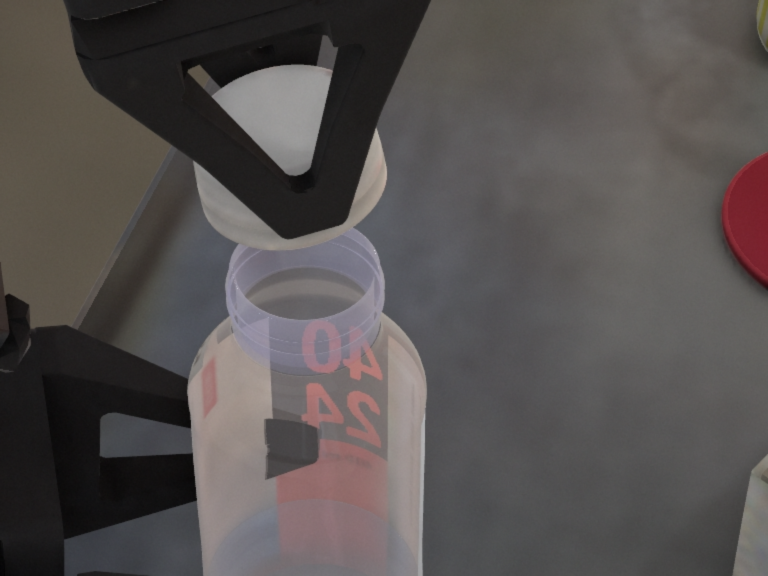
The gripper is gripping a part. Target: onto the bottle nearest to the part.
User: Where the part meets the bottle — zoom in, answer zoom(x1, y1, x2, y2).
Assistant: zoom(100, 70, 470, 440)
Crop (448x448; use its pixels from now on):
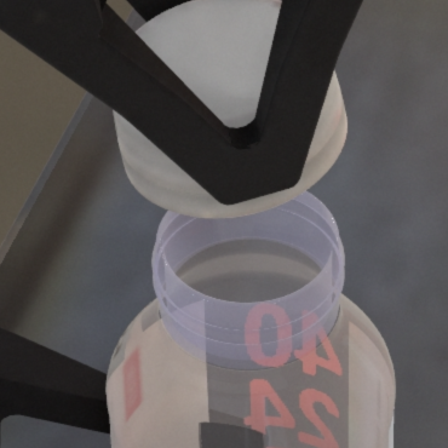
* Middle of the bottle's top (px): (247, 238)
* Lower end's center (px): (236, 143)
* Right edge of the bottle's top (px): (340, 236)
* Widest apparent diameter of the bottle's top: 185 px
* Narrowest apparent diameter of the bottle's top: 132 px
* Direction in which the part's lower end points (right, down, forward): [0.15, 0.71, 0.69]
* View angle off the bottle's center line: 44.3°
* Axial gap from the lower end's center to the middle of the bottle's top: 22 mm
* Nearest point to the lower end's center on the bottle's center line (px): (245, 153)
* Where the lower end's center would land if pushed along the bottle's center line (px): (238, 228)
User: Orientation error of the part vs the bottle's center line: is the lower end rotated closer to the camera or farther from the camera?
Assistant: Closer
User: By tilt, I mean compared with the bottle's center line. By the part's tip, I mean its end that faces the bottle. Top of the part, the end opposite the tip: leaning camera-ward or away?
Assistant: Away
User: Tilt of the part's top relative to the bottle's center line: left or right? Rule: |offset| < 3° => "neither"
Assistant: Left
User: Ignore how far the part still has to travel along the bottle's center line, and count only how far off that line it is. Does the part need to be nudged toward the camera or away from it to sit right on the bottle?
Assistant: Toward it
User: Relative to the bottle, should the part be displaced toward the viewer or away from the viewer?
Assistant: Toward the viewer
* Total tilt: 9.0°
